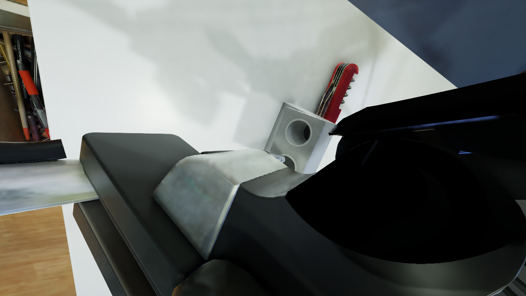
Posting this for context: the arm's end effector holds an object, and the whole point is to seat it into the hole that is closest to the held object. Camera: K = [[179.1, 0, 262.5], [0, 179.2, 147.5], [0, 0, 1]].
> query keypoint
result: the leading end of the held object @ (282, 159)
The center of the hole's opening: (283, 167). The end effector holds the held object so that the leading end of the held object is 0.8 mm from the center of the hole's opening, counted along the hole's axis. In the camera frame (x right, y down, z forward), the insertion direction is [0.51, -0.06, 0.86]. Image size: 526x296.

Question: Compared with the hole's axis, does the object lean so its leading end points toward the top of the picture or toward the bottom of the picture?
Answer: Down

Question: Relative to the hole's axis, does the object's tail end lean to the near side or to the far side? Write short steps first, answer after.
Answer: If it were straight, the object would be seen about 25° from end-on
It's seen about 30° from end-on
Its tail end leans 30 - 25 = 5° to the far side, so its leading end points to the near side
So: Far side

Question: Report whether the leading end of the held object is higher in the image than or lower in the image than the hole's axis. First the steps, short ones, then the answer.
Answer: Leading end at (282, 159), hole at (283, 167)
Gap along the axis ≈ 0.8 mm
Pushed straight in, it lands at (282, 159)
Its miss has a component of 7.9 px toward the top of the picture
Scale that way ≈ 1.62 px/mm
Offset = 7.9 / 1.62 = 4.9 mm
So: Higher
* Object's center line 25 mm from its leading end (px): (257, 161)
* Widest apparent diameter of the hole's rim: 23 px
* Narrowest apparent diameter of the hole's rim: 21 px
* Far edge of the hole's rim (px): (274, 170)
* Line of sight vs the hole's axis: 26 deg
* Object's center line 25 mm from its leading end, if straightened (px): (261, 165)
